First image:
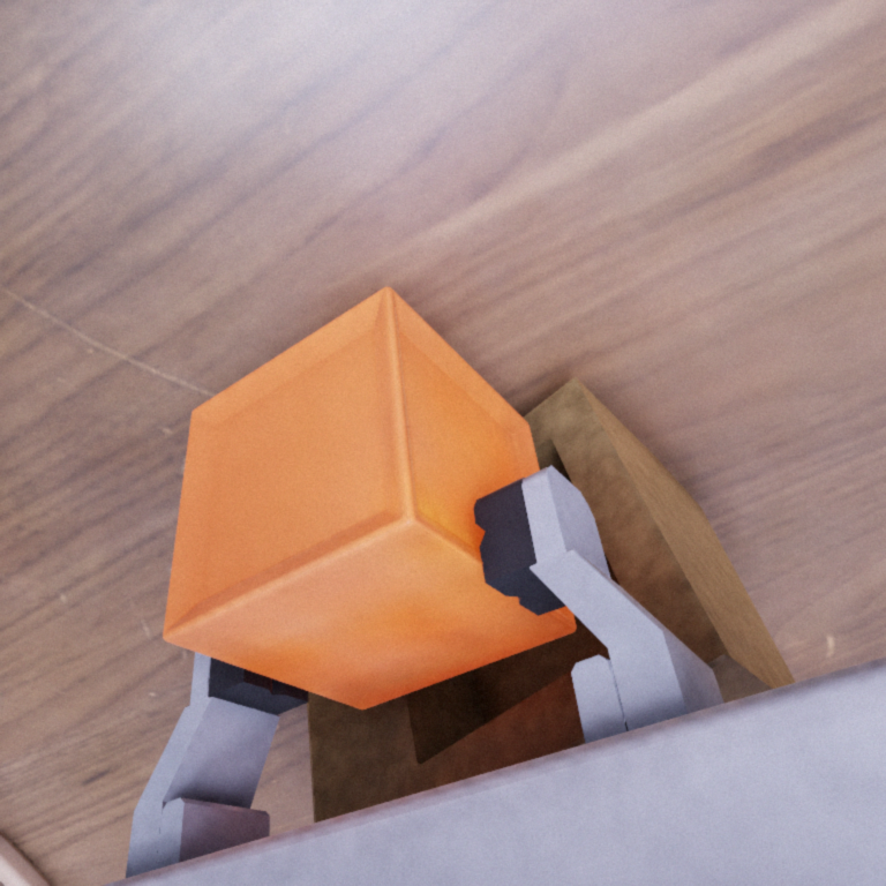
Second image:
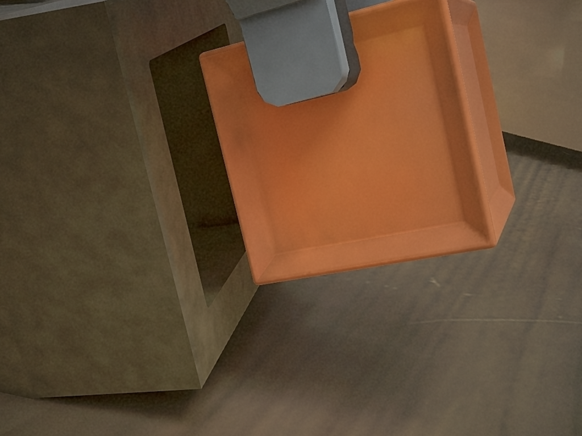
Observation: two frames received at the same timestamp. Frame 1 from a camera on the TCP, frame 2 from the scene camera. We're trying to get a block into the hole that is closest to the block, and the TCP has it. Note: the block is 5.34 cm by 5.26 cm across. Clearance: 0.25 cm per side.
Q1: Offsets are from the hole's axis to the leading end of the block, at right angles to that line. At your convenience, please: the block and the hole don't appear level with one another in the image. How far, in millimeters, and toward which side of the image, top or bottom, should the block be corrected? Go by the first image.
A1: Toward the bottom, 0.7 mm

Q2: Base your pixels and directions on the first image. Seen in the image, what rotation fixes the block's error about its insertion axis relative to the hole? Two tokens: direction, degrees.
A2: anticlockwise 10

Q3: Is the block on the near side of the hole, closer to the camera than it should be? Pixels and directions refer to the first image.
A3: No

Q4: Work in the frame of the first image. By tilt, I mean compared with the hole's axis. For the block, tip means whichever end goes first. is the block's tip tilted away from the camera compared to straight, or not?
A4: yes

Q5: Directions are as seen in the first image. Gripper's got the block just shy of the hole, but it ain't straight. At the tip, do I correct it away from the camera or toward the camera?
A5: Toward
